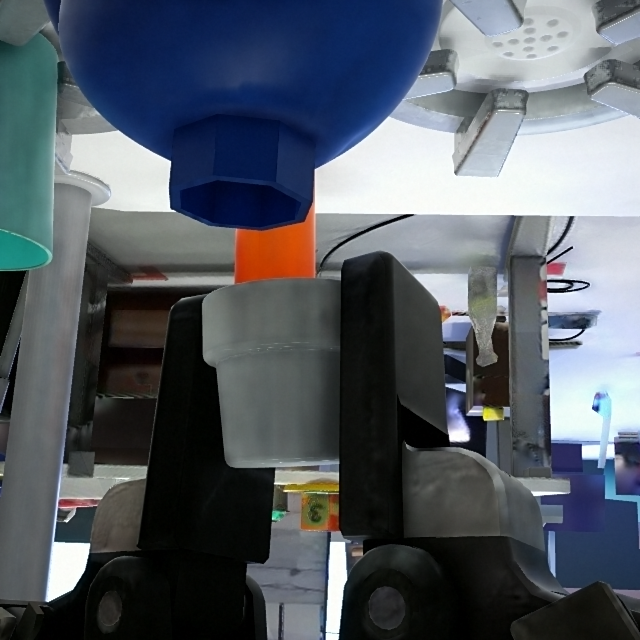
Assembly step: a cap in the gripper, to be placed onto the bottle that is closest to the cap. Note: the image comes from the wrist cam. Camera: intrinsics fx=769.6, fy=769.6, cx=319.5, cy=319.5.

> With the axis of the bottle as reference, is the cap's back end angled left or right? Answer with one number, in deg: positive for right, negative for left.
4

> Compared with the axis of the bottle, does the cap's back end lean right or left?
Right

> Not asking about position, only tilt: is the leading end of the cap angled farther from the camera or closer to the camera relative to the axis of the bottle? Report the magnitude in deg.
Closer, 1 deg

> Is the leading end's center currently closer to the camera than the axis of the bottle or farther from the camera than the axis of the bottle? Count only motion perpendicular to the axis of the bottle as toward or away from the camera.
Farther

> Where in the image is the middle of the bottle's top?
x=240, y=206

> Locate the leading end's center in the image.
x=289, y=298

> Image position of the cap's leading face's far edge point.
x=285, y=316

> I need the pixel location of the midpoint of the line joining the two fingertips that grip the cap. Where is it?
x=307, y=301

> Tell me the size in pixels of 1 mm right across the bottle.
7.6

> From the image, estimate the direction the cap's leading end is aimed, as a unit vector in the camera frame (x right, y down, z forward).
[-0.04, -0.98, 0.20]

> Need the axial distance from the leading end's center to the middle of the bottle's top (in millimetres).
9.3 mm

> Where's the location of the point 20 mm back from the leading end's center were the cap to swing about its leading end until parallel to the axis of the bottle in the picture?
x=282, y=437

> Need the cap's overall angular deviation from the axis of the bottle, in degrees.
5 deg
